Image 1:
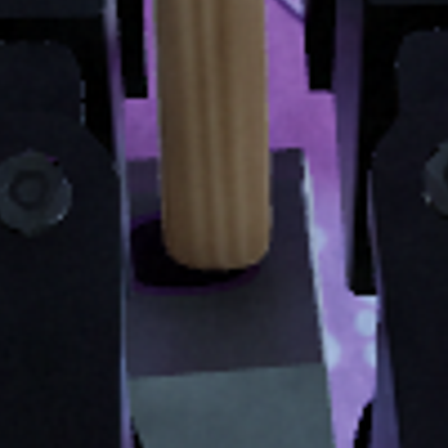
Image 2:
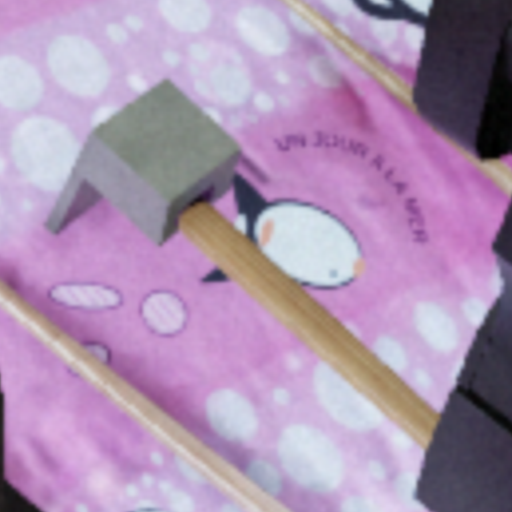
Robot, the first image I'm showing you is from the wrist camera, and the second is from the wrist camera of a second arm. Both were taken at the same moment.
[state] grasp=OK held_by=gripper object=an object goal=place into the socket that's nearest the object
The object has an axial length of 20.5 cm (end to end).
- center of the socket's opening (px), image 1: (187, 251)
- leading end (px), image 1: (217, 247)
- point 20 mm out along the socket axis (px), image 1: (167, 105)
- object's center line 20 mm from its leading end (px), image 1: (212, 119)
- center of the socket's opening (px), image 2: (195, 205)
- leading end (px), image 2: (189, 212)
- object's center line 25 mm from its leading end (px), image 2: (252, 270)
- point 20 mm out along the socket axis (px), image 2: (247, 253)
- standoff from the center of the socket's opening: 1 mm
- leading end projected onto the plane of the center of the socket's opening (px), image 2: (188, 211)
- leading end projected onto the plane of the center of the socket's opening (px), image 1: (217, 251)

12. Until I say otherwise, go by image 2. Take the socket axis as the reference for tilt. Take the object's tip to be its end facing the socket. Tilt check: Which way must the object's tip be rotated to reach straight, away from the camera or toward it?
The tip must be rotated 7° toward the camera.

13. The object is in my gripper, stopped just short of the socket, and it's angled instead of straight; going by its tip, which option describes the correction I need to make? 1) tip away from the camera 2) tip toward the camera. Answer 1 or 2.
2

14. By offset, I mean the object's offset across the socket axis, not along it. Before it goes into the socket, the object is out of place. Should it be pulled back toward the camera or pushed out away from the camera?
Pushed out

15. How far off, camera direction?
2 mm too close to the camera.

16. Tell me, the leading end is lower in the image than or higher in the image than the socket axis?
lower

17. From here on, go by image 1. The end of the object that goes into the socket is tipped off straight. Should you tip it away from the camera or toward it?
toward

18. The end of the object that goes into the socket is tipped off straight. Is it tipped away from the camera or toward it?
away
